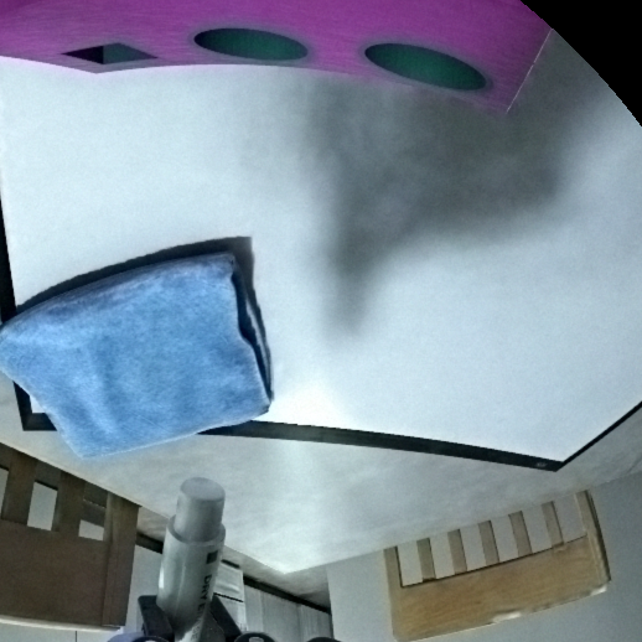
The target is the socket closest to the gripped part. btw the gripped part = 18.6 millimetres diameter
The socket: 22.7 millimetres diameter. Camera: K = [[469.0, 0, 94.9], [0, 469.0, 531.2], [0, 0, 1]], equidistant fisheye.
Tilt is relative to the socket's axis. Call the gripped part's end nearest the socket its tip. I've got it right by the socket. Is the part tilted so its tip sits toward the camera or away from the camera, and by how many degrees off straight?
Tip away from the camera, 6°
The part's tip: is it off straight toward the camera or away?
Away, by 6°.
